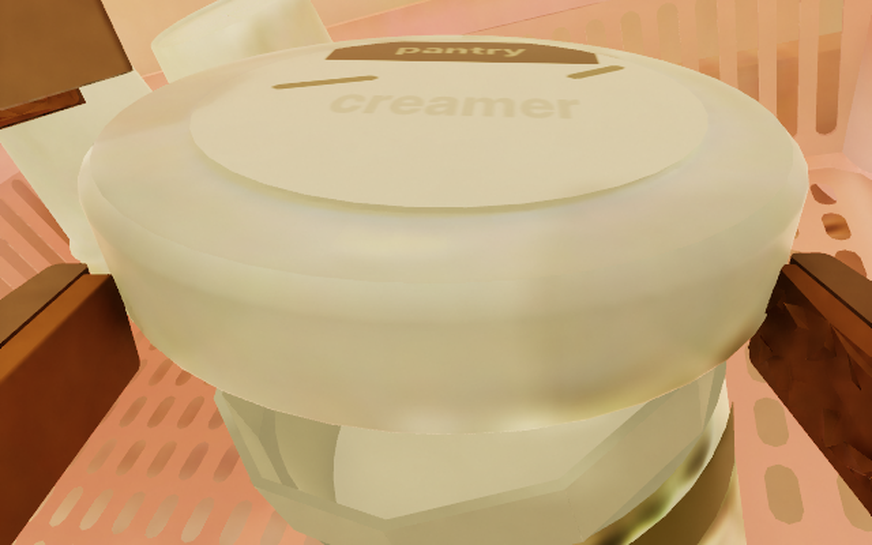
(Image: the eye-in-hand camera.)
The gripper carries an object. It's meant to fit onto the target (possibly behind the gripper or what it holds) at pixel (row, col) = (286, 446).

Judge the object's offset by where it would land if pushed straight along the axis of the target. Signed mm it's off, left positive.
-4.1 mm
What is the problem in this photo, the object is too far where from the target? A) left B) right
B
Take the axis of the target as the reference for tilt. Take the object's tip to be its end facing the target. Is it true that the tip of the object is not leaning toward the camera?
No
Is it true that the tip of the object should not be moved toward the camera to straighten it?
Yes
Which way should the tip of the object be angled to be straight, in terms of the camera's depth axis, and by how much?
Away from the camera, 2°
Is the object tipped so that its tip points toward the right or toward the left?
Its tip points toward the left.
